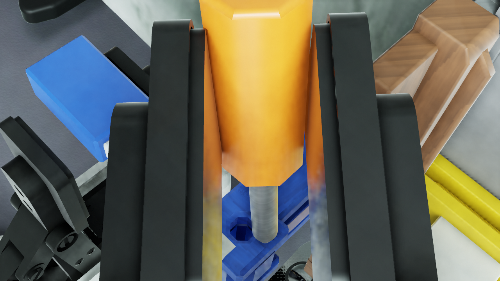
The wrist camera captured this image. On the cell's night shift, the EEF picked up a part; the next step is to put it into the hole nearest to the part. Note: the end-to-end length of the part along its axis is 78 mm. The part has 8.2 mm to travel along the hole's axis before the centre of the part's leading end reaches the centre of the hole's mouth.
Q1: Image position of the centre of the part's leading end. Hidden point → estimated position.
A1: (265, 238)
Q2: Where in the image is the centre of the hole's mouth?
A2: (242, 227)
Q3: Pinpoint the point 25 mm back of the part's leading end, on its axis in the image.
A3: (263, 183)
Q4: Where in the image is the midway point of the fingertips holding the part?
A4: (261, 63)
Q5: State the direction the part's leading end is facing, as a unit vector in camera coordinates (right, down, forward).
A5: [0.04, 0.58, 0.81]
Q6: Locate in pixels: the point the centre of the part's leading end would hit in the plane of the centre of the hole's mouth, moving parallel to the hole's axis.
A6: (262, 250)
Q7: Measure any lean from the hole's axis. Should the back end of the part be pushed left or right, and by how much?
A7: Right, 7°
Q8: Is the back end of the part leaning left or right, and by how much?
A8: Left, 7°
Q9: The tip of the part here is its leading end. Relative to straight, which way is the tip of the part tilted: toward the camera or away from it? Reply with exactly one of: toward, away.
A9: toward
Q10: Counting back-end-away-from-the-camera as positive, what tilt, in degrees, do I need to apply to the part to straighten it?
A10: -4 degrees
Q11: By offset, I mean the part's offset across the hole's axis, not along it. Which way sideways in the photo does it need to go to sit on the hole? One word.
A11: left
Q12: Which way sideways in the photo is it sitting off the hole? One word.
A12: right
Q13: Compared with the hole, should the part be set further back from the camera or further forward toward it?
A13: Further back
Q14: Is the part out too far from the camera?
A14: No
